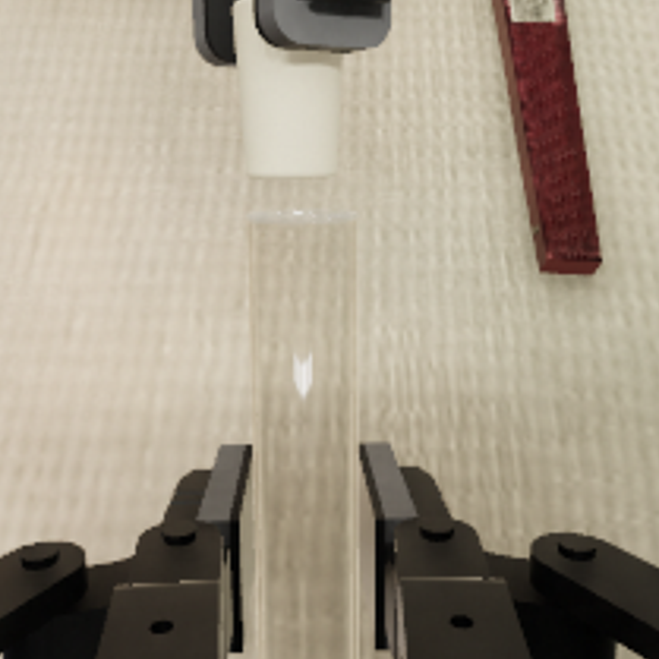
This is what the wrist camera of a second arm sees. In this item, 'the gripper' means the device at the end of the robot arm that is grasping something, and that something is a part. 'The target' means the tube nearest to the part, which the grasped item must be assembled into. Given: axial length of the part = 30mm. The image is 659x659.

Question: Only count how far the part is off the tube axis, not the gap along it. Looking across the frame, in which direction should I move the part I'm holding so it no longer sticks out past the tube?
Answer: To the right.

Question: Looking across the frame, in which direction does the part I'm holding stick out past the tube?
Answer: To the left.
